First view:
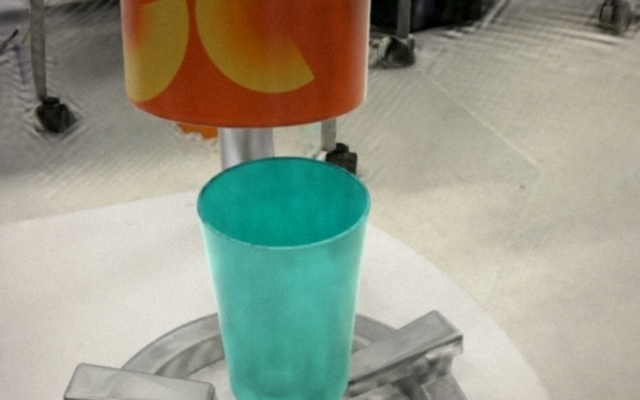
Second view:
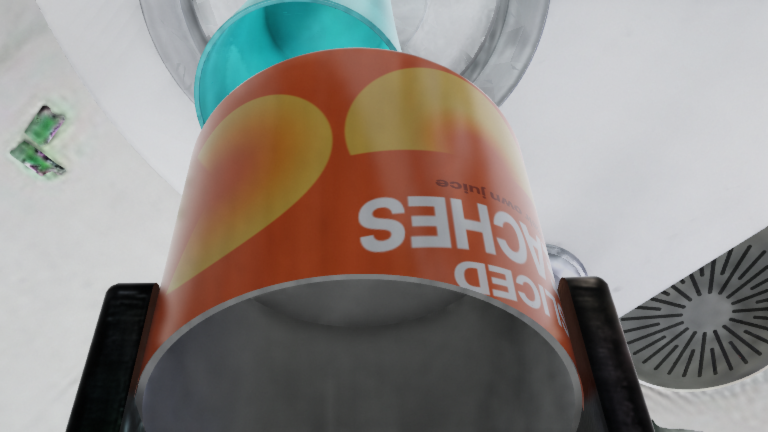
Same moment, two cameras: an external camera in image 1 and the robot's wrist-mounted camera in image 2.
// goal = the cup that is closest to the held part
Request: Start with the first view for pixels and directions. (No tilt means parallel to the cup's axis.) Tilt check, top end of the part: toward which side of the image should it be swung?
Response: Left
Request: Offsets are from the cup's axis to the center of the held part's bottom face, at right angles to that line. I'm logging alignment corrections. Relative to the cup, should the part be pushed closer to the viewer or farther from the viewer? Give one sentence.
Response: It should be pushed closer to the viewer.
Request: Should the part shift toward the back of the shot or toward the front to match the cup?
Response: Toward the front
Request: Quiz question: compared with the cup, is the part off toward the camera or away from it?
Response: Away from it
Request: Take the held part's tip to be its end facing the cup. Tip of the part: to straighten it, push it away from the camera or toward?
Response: Away
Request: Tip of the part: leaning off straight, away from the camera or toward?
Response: Toward
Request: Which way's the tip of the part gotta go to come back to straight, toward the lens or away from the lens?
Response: Away
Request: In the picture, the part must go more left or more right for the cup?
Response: More right
